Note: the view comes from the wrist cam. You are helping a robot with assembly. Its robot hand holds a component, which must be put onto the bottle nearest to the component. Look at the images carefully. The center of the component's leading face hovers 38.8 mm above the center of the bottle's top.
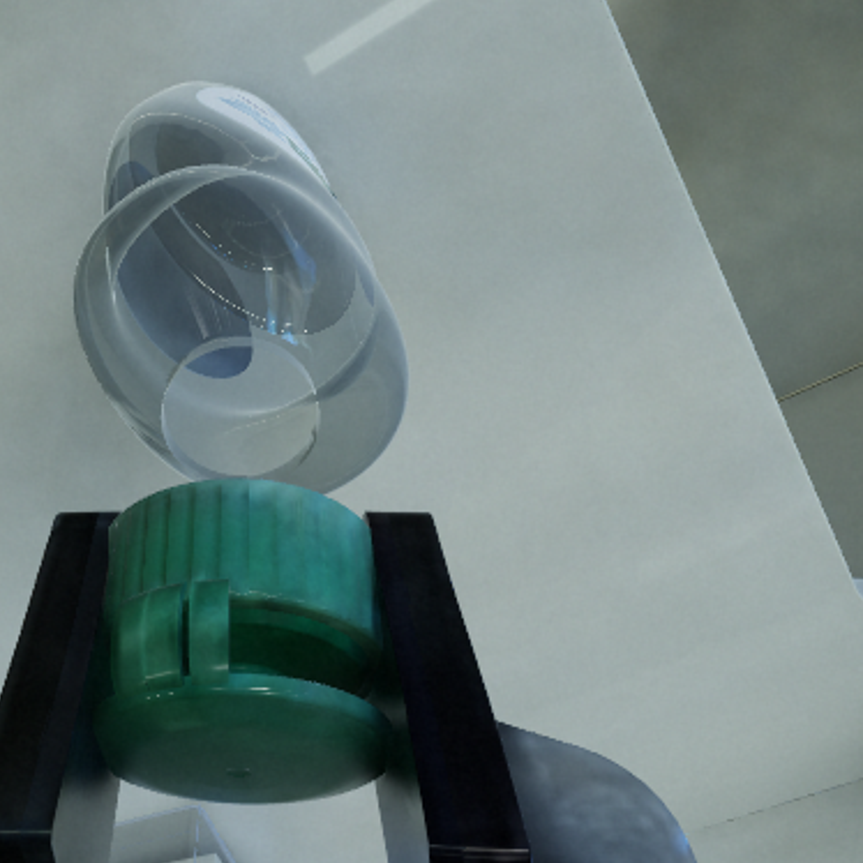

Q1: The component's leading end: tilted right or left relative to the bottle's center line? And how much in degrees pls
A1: left, 1°
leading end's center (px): [238, 558]
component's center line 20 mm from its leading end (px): [239, 749]

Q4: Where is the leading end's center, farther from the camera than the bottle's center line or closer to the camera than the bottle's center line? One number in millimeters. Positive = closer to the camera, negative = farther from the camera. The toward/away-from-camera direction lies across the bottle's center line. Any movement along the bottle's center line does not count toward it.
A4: 0

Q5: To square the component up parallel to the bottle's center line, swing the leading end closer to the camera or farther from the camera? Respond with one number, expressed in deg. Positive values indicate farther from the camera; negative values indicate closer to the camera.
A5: 24
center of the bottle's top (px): [239, 408]
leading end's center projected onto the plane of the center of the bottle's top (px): [241, 408]
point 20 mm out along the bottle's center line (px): [238, 472]
